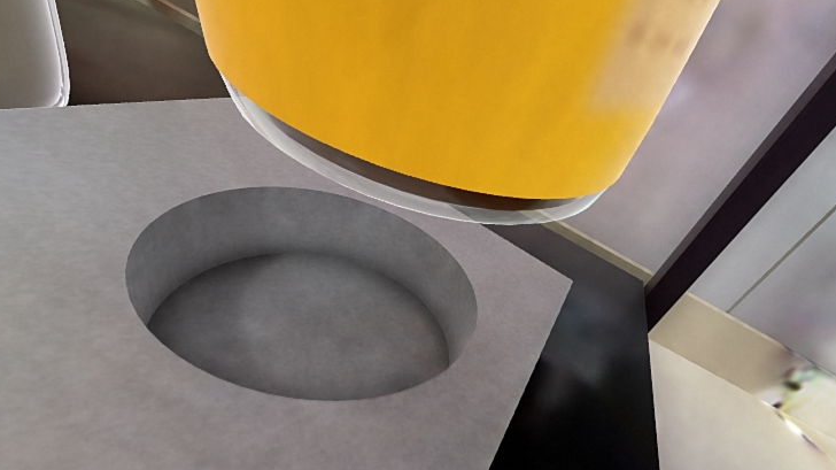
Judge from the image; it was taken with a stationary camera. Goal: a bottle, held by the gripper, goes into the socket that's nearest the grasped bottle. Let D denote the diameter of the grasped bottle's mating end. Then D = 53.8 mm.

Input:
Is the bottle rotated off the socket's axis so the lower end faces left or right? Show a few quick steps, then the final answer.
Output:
Lower end at (441, 126)
10 mm back along its center line: (455, 51)
If it were straight, that would be at (464, 54)
The difference has a component of 10.0 px left
At about 8.13 px/mm, that's 10.0 / 8.13 = 1.2 mm
Its upper end leans asin(1.2 / 10) = 7° that way, so its lower end points right
Answer: Right
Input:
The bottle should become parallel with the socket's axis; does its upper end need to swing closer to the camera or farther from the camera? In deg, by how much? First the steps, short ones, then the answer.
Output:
If it were straight, the bottle would be seen about 73° from end-on
It's seen about 68° from end-on
Its upper end leans 73 - 68 = 5° closer to the camera, so its lower end points farther from the camera
Answer: Farther, 5°
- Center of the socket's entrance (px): (336, 272)
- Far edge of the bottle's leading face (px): (446, 73)
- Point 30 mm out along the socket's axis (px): (371, 111)
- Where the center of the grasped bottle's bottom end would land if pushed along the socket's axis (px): (389, 286)
